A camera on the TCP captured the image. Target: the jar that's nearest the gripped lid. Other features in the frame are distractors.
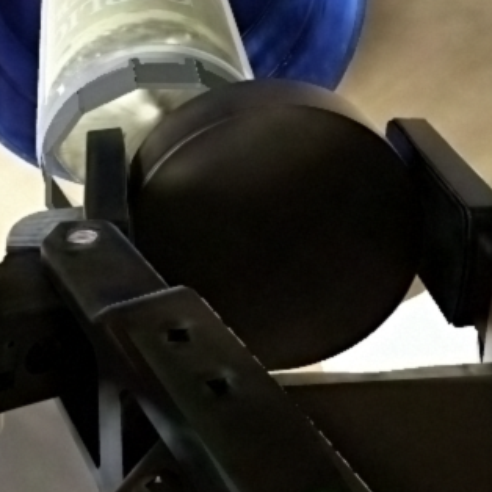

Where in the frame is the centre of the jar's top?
[159, 180]
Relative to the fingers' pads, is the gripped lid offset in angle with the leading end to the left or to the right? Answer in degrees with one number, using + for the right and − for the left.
0
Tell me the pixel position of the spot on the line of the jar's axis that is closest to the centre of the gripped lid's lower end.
[167, 228]
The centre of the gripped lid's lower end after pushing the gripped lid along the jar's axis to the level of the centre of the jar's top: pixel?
[246, 162]
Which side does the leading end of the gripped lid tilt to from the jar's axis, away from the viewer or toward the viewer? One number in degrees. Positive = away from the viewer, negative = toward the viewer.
11
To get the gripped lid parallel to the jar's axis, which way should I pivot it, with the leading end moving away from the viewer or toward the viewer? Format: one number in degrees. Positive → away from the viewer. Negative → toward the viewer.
-11
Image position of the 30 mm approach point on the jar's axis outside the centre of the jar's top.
[178, 288]
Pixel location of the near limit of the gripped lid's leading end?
[231, 79]
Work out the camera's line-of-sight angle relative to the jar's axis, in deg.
38°
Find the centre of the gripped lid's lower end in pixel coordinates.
[261, 209]
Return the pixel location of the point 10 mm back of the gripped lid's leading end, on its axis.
[273, 236]
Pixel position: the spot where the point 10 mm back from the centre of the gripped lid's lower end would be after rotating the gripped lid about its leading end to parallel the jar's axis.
[273, 246]
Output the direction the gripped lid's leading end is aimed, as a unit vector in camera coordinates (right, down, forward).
[-0.06, -0.33, 0.94]
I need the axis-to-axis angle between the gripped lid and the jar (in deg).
11°
